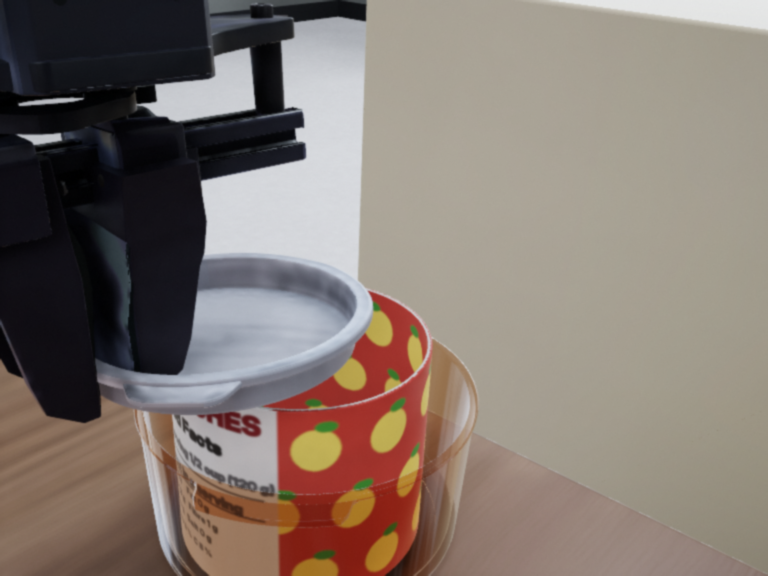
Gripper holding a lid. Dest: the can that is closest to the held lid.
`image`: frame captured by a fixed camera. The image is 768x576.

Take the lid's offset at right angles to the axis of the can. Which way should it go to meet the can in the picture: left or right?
Right
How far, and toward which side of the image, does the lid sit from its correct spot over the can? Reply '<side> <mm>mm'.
left 18.4mm
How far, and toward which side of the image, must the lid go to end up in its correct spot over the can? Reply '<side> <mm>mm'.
right 18.4mm
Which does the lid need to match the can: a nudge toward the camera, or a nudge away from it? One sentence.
It needs a nudge away from the camera.
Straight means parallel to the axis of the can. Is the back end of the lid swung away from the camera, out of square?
Yes
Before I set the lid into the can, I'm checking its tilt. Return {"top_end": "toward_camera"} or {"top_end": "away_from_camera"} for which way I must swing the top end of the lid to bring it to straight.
{"top_end": "toward_camera"}
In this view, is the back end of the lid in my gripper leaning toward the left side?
Yes
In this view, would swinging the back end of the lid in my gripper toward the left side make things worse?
Yes
